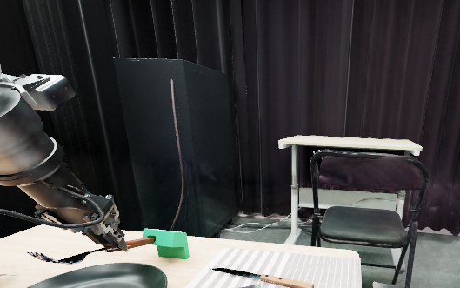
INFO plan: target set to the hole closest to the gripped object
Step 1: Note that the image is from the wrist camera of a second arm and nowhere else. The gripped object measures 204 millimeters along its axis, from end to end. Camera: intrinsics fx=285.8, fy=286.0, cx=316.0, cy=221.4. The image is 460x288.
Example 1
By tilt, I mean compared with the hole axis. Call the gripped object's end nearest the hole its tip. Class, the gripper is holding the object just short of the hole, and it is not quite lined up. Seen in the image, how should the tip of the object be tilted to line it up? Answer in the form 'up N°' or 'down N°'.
down 8°
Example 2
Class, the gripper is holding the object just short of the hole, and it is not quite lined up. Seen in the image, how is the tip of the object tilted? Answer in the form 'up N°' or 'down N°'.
up 8°
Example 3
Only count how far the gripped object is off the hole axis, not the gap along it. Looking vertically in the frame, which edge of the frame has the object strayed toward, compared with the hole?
The bottom edge
